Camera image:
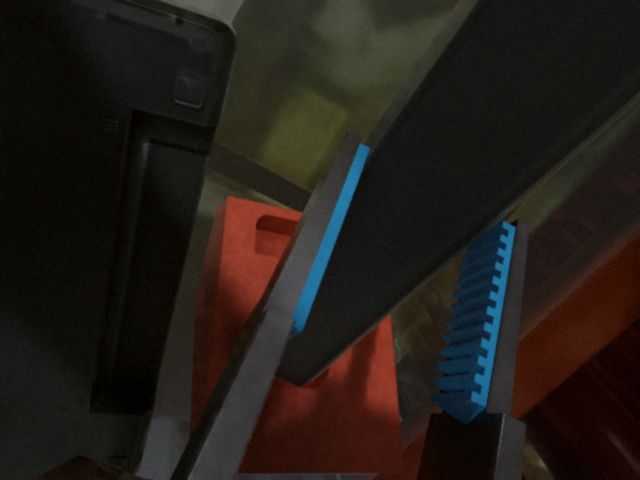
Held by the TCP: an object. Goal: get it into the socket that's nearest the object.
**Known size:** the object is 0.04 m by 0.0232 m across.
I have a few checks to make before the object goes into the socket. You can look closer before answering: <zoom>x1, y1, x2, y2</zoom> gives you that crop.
<zoom>80, 100, 460, 480</zoom>
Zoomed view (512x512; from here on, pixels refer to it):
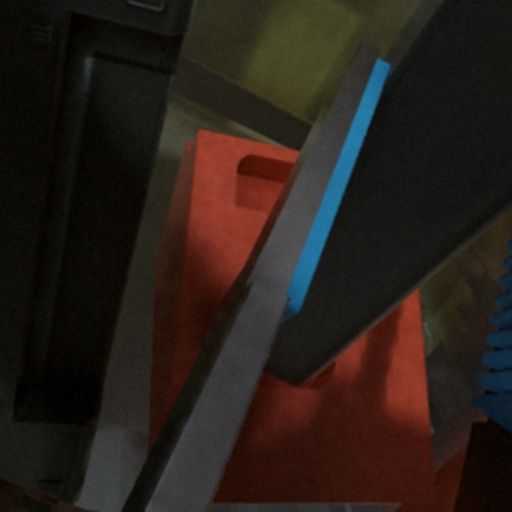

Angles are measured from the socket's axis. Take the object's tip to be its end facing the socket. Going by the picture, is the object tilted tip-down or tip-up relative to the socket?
tip-down

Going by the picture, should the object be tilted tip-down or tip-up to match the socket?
tip-up

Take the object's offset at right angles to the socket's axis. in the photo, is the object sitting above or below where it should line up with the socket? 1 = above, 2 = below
1

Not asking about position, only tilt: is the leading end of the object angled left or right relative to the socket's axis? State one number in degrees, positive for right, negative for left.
-1

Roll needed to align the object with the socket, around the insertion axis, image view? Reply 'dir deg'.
ccw 19

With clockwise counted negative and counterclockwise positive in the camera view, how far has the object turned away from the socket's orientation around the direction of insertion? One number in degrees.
-19°

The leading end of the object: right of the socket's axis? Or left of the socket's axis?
left

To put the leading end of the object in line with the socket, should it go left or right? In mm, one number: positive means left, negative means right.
-7

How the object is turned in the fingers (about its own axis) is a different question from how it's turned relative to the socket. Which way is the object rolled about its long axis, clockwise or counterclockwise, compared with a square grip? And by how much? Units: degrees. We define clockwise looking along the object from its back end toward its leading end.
0°

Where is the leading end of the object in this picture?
(268,339)

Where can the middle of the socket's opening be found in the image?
(281,350)

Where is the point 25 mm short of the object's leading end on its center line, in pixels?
(296,308)

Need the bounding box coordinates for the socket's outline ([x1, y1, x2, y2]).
[222, 313, 335, 388]

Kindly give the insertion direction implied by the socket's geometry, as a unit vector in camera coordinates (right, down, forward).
[-0.39, 0.44, 0.81]

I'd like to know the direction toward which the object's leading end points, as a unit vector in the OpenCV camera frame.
[-0.41, 0.57, 0.71]

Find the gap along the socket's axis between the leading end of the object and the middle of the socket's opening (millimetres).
7 mm

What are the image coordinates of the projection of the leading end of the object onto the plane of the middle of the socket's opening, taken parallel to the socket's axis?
(262,344)

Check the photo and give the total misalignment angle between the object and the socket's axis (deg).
9°
